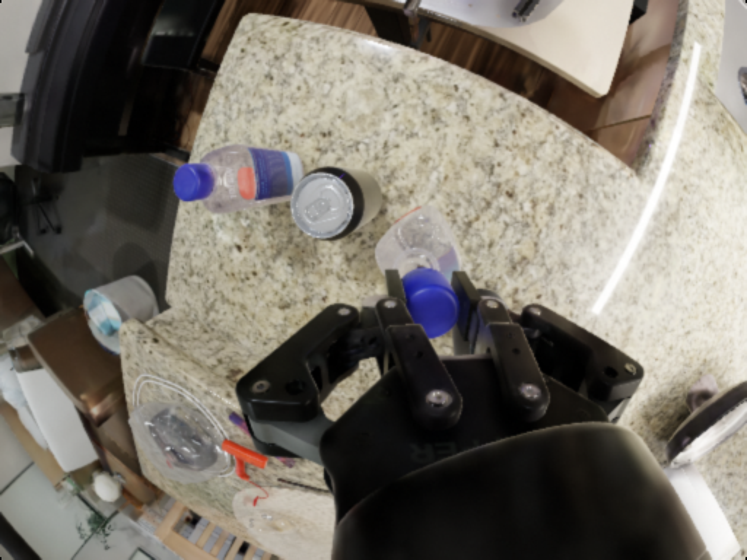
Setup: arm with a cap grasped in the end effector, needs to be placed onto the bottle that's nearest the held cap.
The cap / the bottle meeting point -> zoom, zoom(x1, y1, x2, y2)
zoom(370, 200, 520, 350)
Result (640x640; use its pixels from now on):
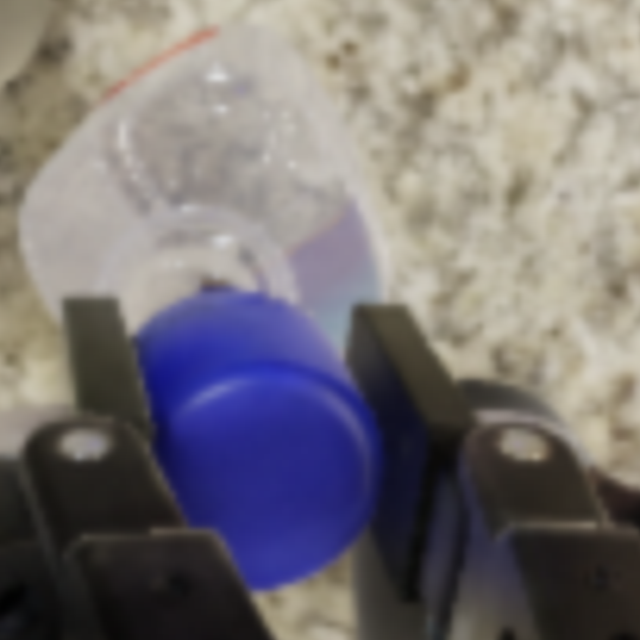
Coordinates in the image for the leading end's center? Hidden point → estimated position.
(225, 401)
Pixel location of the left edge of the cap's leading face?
(104, 393)
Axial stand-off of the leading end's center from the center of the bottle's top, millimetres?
Can't tell exactly at this size: about 27 to 49 mm. A closer look would settle it.
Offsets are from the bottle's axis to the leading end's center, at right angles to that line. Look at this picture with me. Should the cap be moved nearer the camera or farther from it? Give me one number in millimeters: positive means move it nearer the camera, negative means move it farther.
-3.5 mm
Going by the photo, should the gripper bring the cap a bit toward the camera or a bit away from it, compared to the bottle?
A bit away from the camera, 3.5 mm.
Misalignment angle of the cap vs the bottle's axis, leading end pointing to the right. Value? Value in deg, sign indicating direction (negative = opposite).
-13
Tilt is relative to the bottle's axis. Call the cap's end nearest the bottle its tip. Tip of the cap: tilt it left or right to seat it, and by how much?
Right by 13°
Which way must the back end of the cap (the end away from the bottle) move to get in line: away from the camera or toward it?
Toward it
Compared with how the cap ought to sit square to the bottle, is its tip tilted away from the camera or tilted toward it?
Toward it
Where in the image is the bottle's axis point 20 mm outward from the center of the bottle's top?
(178, 383)
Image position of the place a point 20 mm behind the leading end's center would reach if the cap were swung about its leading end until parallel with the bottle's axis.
(218, 462)
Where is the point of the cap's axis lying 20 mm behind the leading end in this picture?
(255, 477)
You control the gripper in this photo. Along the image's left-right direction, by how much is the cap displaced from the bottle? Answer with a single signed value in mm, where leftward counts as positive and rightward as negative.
-6.4 mm
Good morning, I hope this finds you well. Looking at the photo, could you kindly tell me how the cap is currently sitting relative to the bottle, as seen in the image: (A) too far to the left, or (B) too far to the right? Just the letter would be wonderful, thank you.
B
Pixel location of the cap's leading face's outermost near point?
(245, 288)
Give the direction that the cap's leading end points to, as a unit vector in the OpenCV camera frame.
[-0.03, -0.39, 0.92]
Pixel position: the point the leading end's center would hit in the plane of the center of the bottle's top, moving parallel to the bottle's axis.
(233, 324)
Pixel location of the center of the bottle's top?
(188, 339)
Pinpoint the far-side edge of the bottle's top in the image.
(175, 417)
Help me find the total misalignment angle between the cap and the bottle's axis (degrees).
13 degrees
